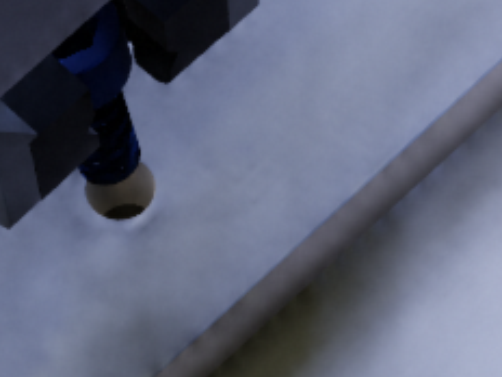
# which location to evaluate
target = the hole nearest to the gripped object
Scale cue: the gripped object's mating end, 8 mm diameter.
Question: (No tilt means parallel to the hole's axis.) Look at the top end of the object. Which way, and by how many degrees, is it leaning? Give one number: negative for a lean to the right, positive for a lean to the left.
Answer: +5°
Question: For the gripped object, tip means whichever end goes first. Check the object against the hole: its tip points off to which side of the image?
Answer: Right
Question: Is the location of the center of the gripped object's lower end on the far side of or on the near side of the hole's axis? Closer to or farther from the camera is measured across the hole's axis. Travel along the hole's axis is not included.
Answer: near side
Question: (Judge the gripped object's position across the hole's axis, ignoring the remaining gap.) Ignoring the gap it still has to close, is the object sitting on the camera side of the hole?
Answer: Yes
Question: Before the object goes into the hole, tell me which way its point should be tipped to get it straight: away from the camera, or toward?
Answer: Away
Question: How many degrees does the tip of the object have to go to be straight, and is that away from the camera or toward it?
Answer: 6°, away from the camera
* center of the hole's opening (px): (120, 188)
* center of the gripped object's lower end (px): (109, 159)
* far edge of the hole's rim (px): (115, 157)
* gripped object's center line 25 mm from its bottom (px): (72, 45)
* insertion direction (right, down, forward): [0.10, 0.38, 0.92]
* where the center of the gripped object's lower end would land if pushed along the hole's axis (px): (119, 213)
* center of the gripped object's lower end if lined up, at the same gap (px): (110, 132)
